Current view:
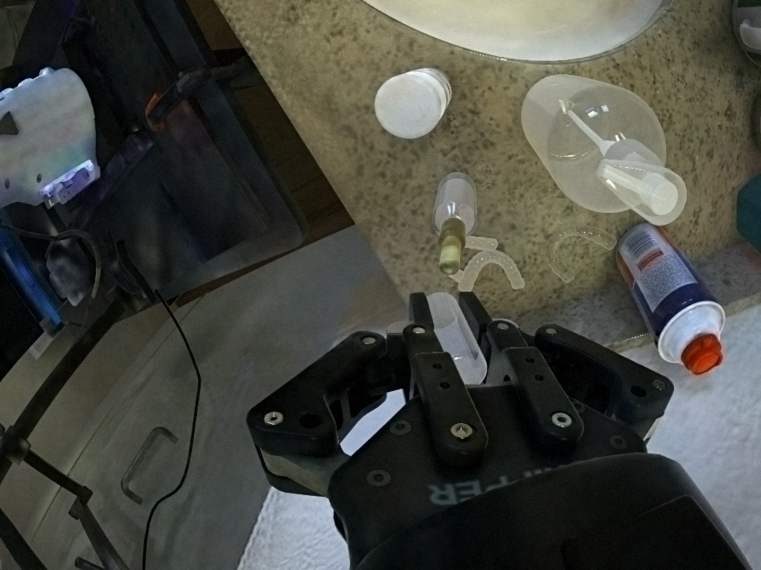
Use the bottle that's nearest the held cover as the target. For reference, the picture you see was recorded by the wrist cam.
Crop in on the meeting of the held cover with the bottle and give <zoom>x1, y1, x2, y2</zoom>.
<zoom>370, 230, 520, 380</zoom>
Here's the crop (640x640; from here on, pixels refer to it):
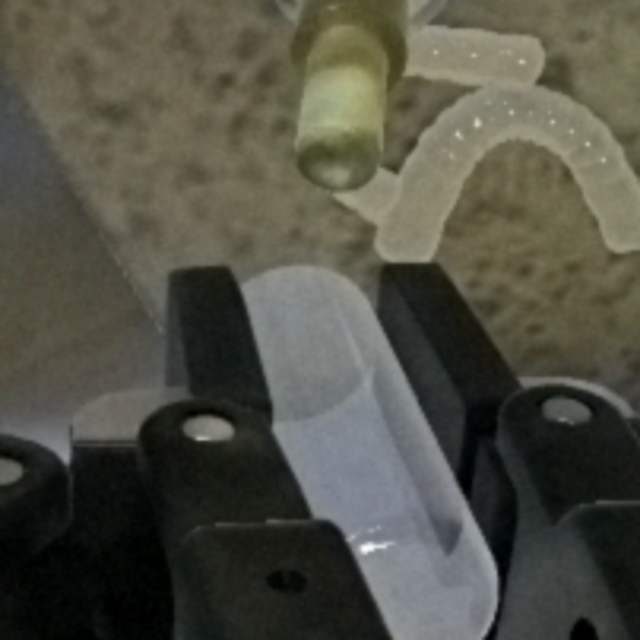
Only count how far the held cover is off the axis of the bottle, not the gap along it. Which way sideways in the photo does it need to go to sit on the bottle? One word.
right
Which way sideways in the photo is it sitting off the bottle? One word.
left
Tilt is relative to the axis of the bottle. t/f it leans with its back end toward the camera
true
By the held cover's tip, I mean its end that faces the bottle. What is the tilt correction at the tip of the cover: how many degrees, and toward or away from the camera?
17° toward the camera
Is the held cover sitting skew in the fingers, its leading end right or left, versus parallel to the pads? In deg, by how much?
Left, 1°
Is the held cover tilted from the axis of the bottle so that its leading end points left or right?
Left
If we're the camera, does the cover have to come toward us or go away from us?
toward us
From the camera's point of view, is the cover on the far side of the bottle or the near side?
The far side
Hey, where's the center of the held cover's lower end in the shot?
(292, 345)
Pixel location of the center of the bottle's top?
(337, 160)
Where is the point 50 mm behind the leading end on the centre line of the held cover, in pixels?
(384, 584)
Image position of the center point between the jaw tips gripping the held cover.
(300, 343)
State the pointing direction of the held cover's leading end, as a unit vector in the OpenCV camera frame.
[-0.02, -0.37, 0.93]
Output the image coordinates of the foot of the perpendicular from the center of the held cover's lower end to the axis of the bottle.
(314, 322)
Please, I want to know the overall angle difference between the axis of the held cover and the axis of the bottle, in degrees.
22°
